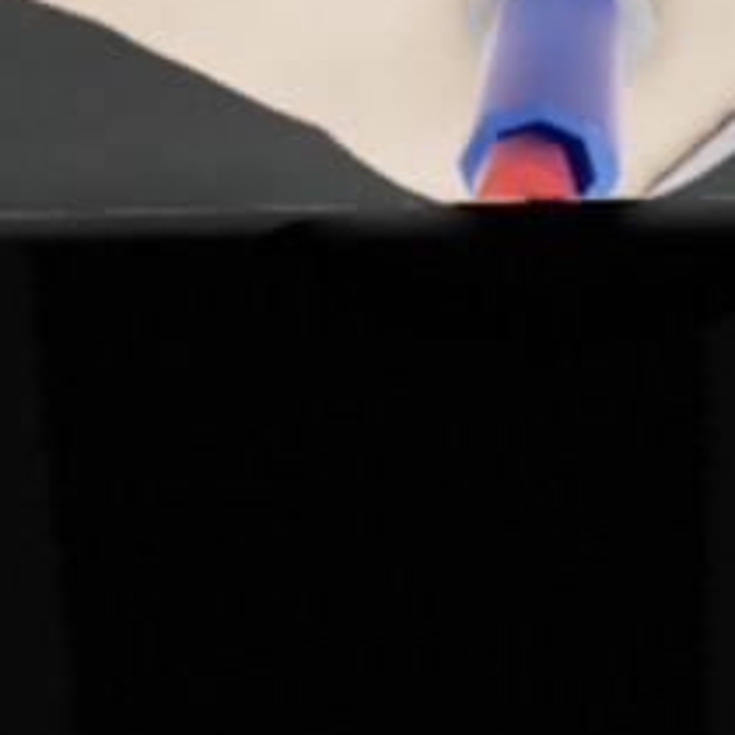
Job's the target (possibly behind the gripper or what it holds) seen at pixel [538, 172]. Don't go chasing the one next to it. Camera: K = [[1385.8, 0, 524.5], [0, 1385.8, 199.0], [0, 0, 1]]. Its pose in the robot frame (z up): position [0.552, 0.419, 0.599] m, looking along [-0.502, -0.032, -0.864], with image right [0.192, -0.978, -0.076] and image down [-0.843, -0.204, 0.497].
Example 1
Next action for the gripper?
Tilt the grasped component's rear end 3° left and 13° to the far side, pivoting on its leading end. Move the grasped component 3 mm right. Then slide it straight in.

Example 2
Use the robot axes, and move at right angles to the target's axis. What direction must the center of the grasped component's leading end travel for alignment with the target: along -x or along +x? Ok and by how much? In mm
1 mm +x

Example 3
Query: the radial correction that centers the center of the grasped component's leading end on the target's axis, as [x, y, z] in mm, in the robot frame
[0.5, -2.5, 0.0]

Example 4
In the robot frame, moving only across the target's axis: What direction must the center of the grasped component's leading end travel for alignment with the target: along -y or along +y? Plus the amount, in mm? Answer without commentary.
3 mm -y

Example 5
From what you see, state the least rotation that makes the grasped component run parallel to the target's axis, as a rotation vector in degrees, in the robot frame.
[-2, -13, 0]

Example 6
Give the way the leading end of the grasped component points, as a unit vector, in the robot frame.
[-0.23, 0.03, -0.97]

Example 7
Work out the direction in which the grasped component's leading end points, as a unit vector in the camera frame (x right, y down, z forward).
[0.00, -0.30, 0.95]

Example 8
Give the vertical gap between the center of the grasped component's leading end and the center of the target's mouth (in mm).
3

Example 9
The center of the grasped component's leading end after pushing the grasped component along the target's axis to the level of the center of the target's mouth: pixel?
(525, 171)

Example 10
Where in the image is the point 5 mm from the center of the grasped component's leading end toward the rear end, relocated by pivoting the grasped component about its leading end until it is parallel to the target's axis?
(522, 191)
